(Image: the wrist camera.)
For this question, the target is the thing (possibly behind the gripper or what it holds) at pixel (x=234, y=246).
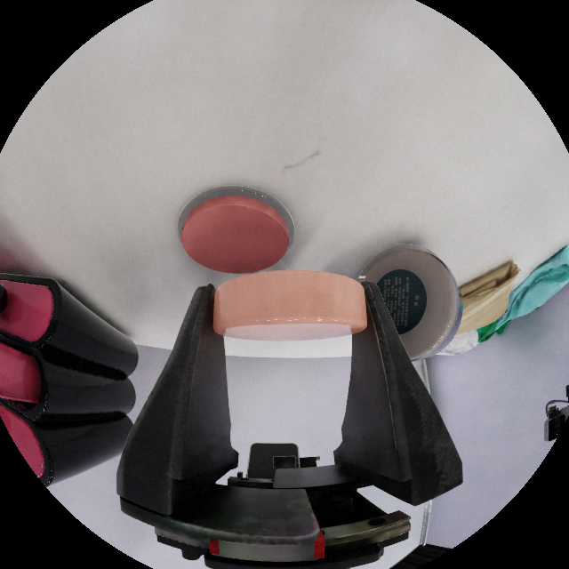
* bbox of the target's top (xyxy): [180, 205, 289, 274]
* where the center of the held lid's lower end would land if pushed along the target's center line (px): (285,244)
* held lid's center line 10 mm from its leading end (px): (290,325)
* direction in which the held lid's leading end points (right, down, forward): [-0.01, -0.94, 0.34]
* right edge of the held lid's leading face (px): (357,299)
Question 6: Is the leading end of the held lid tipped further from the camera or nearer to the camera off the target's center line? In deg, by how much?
nearer, 8 degrees
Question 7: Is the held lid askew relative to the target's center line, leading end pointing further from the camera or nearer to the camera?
nearer
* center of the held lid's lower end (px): (289,299)
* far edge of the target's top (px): (238,274)
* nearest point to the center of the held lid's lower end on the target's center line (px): (230,301)
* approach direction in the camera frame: [-0.05, -0.88, 0.47]
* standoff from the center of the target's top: 26.1 mm
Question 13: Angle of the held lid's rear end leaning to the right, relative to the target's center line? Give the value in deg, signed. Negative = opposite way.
-1
